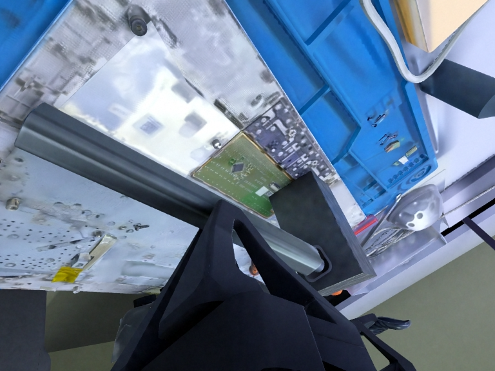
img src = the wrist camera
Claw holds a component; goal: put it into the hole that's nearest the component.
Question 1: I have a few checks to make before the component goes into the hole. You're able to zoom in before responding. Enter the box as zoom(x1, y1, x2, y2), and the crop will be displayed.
zoom(260, 190, 390, 320)
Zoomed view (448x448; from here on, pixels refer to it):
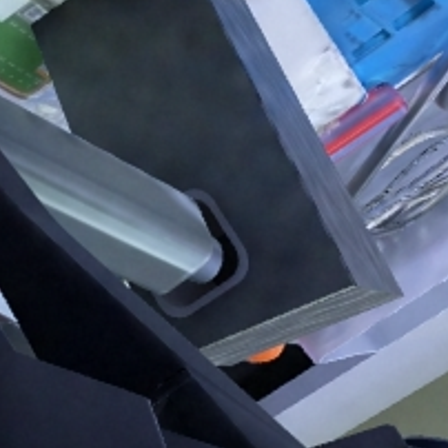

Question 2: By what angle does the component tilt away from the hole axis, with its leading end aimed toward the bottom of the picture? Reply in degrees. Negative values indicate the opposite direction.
+10

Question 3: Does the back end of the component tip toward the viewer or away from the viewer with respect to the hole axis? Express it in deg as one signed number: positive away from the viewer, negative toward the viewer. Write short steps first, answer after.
Leading end at [203, 259]
50 mm back along its center line: [28, 173]
If it were straight, that would be at [86, 236]
The difference has a component of 76.9 px away from the viewer
At about 5.15 px/mm, that's 76.9 / 5.15 = 14.9 mm
Its back end leans asin(14.9 / 50) = 17° that way, so its leading end points toward the viewer
Answer: +17

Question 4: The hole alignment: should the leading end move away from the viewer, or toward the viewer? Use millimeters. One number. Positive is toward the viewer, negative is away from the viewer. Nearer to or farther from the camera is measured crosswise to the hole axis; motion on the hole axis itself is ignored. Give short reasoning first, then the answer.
Leading end at [203, 259], hole at [186, 252]
Gap along the axis ≈ 2.8 mm
Pushed straight in, it lands at [208, 260]
Its miss has a component of 23.4 px toward the viewer
Scale that way ≈ 4.69 px/mm
Offset = 23.4 / 4.69 = 5.0 mm
Answer: -5.0

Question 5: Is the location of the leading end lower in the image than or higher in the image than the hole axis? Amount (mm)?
Lower, 0.7 mm
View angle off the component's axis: 40 degrees
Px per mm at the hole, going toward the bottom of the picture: 4.9
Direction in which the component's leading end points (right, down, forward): [0.75, 0.45, 0.49]
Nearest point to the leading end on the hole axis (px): [180, 251]
